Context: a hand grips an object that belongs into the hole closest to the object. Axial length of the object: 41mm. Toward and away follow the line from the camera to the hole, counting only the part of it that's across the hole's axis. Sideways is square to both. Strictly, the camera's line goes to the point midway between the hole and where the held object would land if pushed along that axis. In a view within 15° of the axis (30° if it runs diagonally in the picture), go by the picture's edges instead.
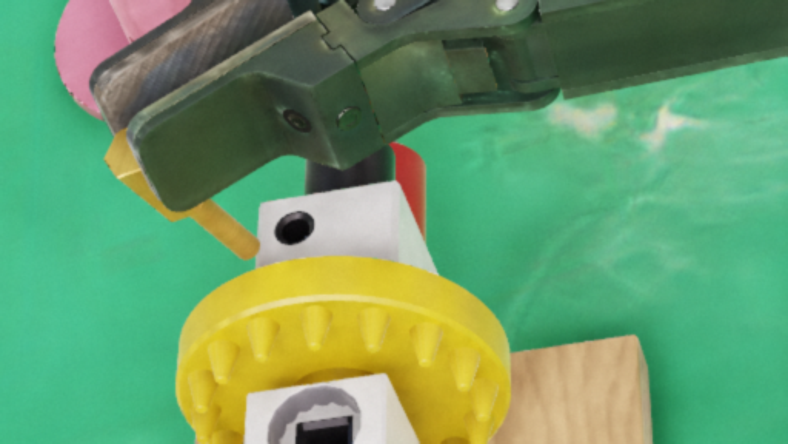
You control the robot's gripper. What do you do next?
Swing the object's rear end 14.8 deg right and 2.8 deg farther from the camera, pivoting on its lower end. Move the object 9 mm right and 1 mm farther from the camera. Then slide it straight in.
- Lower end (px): (250, 249)
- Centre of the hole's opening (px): (294, 228)
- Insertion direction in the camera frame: [0.27, 0.61, 0.75]
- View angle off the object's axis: 42.1 deg
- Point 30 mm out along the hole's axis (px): (244, 126)
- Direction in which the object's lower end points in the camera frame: [0.47, 0.44, 0.77]
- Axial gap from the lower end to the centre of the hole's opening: 1 mm
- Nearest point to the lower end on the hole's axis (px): (292, 224)
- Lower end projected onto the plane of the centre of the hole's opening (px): (252, 253)
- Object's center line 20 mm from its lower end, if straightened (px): (216, 184)
